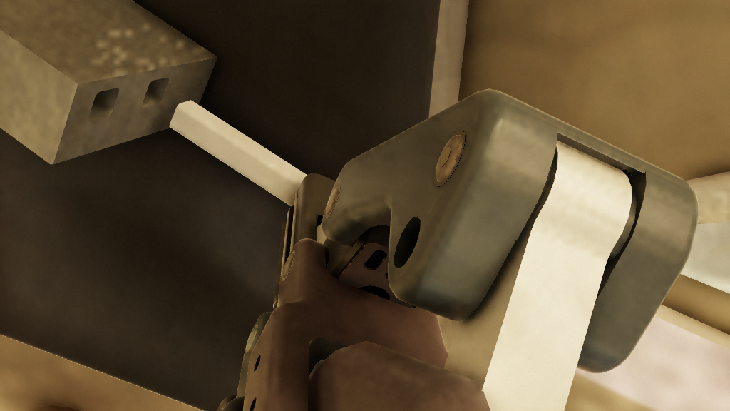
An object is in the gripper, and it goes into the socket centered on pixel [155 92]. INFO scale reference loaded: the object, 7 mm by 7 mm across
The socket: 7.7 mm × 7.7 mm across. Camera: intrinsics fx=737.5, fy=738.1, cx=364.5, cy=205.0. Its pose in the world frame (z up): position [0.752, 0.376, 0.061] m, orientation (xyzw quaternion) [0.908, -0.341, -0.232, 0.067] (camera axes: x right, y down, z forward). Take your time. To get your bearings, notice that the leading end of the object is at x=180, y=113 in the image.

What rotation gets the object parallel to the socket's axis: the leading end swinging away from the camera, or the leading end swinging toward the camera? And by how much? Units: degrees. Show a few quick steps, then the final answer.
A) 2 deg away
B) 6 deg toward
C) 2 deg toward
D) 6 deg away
If it were straight, the object would be seen about 65° from end-on
It's seen about 67° from end-on
Its back end leans 67 - 65 = 2° away from the camera, so its leading end points toward the camera
=> A
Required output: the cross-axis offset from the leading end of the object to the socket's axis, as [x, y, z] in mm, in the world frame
[3.6, 1.1, 5.2]
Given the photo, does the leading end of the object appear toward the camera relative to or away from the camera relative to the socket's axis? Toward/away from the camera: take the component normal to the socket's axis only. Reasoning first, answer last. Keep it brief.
Leading end at x=180, y=113, socket at x=155, y=92
Gap along the axis ≈ 5.5 mm
Pushed straight in, it lands at x=163, y=102
Its miss has a component of 12.4 px away from the camera
Scale that way ≈ 1.94 px/mm
Offset = 12.4 / 1.94 = 6.4 mm
=> away
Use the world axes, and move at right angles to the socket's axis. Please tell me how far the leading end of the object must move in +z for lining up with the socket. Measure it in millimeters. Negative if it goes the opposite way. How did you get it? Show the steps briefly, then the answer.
Move down in the image ≈ -0.8 mm, along [-0.84, -0.26, 0.48]
Move away from the camera ≈ -6.4 mm, along [-0.45, -0.14, -0.88]
z: -0.8 × 0.48 + -6.4 × -0.88 = 5.2 mm
=> 5.2
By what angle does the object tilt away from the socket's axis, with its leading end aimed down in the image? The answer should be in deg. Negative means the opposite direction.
1
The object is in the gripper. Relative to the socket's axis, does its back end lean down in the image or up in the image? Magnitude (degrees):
1 deg up
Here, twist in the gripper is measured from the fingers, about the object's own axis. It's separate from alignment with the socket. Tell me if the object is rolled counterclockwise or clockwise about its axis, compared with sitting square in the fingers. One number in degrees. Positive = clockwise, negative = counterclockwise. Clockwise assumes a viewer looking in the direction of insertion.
0
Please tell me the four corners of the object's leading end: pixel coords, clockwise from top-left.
x=177, y=104, x=193, y=99, x=183, y=122, x=168, y=128
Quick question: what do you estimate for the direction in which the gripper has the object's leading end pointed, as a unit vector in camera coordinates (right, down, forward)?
[-0.83, -0.54, 0.12]
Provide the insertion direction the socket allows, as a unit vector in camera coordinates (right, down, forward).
[-0.82, -0.55, 0.17]
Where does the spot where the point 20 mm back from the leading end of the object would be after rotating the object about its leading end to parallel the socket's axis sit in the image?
x=243, y=156
